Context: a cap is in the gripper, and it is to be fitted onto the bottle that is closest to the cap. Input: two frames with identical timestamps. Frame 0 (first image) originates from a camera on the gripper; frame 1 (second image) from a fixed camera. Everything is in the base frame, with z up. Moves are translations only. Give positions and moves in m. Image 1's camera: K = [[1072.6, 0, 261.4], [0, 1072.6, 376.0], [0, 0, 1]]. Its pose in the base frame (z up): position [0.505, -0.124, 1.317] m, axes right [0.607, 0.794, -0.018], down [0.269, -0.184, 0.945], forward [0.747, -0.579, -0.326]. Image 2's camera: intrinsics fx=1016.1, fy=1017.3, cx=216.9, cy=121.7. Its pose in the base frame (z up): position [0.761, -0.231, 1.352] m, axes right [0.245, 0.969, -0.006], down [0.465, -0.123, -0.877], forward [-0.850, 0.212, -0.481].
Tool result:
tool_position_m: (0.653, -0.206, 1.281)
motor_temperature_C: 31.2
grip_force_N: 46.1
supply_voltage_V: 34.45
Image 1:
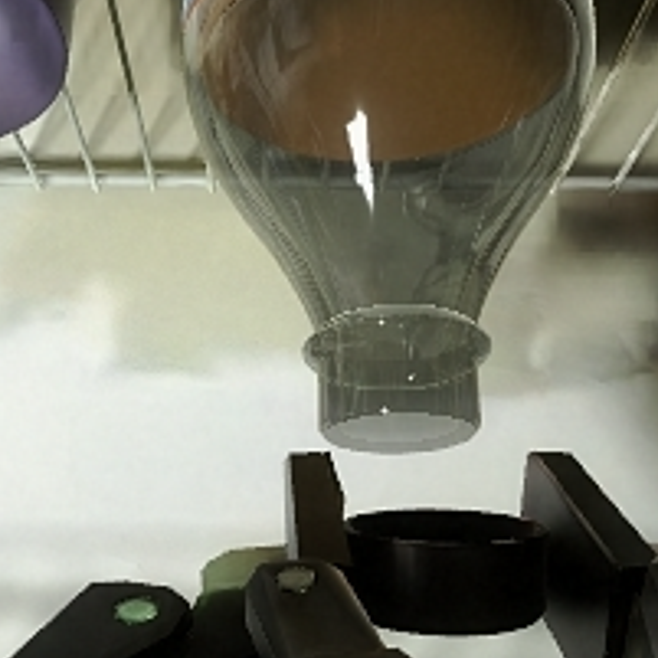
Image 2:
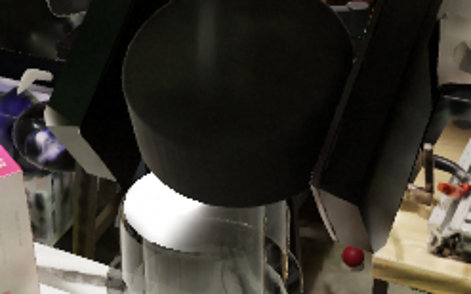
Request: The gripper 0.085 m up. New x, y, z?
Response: (0.653, -0.206, 1.366)
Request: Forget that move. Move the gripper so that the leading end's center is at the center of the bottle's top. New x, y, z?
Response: (0.651, -0.212, 1.267)
